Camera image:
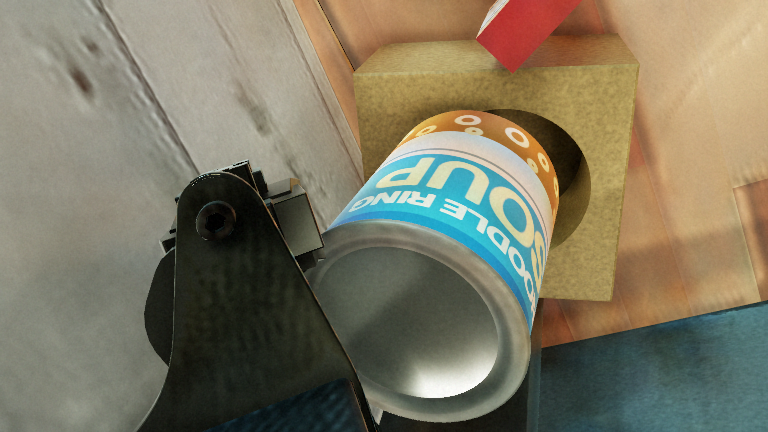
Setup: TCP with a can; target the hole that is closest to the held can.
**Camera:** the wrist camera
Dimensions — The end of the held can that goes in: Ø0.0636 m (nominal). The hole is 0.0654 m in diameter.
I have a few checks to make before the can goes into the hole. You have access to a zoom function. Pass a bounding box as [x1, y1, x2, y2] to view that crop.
[180, 2, 610, 432]
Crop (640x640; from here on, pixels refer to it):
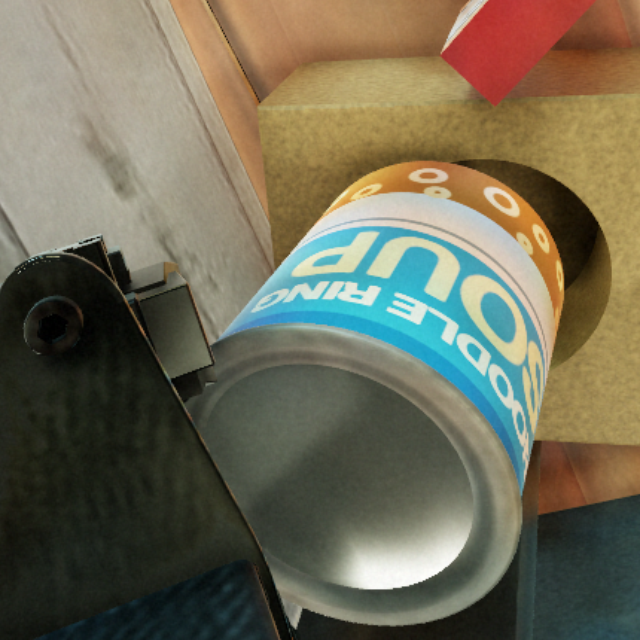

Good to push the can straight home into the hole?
Not yet. Tilt the can's back end 8° to the right and 3° toward the viewer, pivoting on its leading end. Move the can 11.6 mm to the right and 2.8 mm away from the viewer. Then push it straight in.

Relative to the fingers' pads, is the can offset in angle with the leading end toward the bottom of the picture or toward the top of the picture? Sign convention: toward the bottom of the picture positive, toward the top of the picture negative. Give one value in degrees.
-10
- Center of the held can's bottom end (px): (432, 282)
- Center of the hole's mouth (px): (479, 280)
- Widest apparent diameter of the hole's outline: 256 px
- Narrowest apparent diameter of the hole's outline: 227 px
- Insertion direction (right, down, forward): [0.21, -0.46, 0.86]
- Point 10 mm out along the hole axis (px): (477, 297)
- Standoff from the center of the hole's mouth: 10.2 mm
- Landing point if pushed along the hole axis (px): (435, 265)
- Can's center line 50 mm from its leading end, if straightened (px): (411, 388)
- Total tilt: 8°
